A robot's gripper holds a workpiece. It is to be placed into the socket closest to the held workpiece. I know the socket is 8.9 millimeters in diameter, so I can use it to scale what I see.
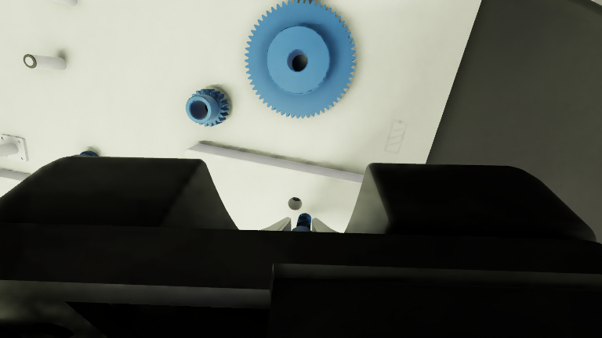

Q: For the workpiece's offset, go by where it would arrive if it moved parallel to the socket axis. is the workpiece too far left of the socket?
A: no

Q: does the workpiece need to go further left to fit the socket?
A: yes

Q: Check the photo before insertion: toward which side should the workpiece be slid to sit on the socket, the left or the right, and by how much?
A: The left, 7.8 mm

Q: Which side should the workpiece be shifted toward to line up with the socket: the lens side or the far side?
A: the lens side
